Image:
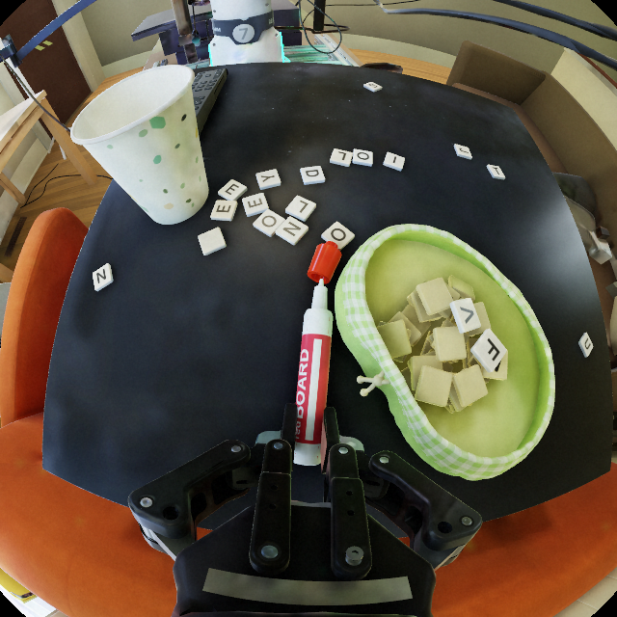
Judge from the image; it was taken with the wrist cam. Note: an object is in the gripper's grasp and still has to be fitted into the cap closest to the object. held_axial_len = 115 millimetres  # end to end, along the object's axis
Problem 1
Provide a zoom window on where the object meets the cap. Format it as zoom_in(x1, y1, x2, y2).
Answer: zoom_in(270, 250, 370, 350)
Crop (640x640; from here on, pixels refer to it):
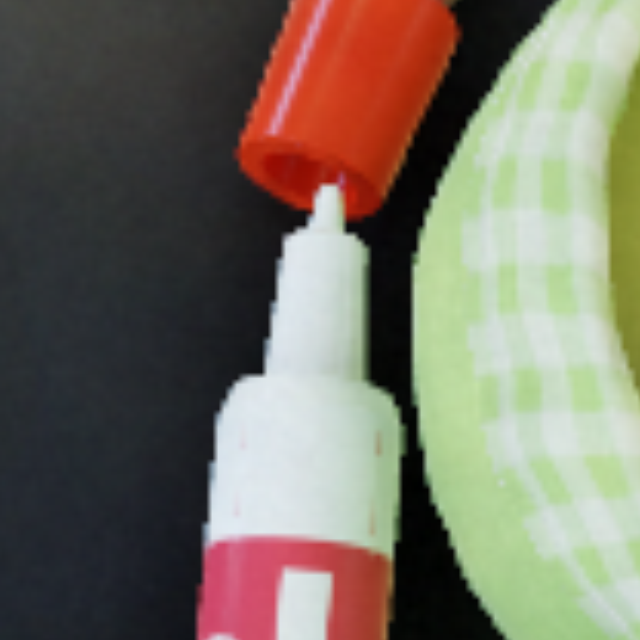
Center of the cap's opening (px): [308, 179]
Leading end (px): [330, 187]
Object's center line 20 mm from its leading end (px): [314, 375]
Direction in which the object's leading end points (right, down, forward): [0.09, -0.95, 0.29]
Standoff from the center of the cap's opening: 3.0 mm
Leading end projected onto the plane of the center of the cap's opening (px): [340, 163]

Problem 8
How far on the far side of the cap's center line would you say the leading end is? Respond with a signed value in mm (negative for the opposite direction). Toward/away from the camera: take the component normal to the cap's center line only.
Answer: -6.7

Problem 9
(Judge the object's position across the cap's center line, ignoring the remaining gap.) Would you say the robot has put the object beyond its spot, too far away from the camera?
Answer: No

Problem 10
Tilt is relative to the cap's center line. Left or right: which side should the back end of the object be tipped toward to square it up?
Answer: Left
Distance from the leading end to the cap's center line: 7.1 mm
